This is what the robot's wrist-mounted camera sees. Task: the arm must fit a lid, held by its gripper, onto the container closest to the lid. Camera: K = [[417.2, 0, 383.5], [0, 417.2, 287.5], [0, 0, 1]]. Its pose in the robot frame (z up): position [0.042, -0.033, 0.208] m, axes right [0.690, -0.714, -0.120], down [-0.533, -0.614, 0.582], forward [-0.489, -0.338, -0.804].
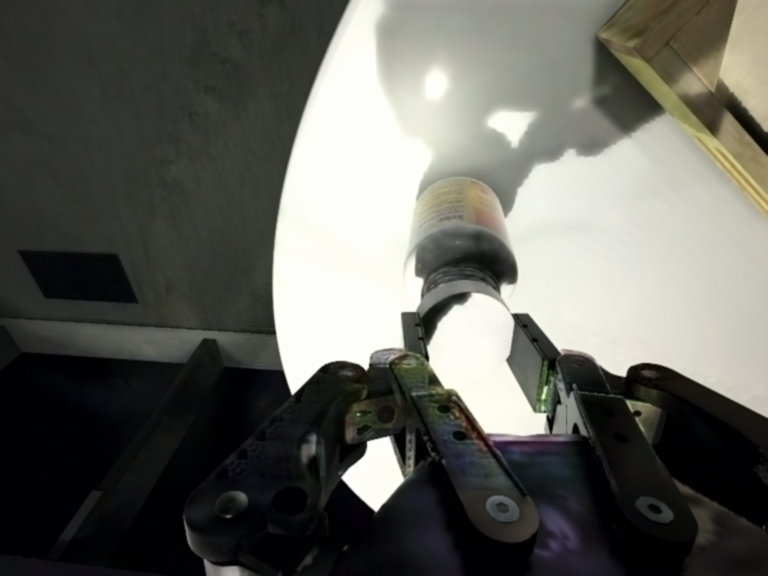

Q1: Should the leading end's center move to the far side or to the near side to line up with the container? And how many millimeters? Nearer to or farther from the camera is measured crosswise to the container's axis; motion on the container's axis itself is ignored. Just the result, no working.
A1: 4.8 mm to the far side

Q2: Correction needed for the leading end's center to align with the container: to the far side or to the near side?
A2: Far side

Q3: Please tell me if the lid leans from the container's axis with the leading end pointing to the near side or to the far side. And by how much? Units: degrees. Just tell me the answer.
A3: 12 degrees to the far side

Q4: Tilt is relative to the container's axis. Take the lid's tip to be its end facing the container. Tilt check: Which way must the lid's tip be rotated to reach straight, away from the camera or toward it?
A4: The tip must be rotated 12° toward the camera.

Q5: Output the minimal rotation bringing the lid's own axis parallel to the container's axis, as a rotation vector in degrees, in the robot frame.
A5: [4, -14, 0]

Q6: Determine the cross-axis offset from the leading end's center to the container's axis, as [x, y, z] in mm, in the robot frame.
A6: [-2.8, -3.9, 0.0]

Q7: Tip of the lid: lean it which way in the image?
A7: Right

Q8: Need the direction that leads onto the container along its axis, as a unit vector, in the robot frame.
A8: [0.00, 0.00, -1.00]

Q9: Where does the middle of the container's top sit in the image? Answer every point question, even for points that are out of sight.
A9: [460, 312]

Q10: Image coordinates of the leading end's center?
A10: [460, 324]

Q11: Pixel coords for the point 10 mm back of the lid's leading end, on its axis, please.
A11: [465, 336]

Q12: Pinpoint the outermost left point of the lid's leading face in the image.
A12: [412, 329]

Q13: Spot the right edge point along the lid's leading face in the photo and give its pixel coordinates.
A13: [509, 319]

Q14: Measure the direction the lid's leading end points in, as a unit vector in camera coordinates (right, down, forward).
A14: [-0.01, -0.39, 0.92]

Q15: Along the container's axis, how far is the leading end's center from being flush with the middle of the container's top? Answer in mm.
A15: 14.2 mm

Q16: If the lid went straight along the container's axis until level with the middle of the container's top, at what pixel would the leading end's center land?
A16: [459, 303]
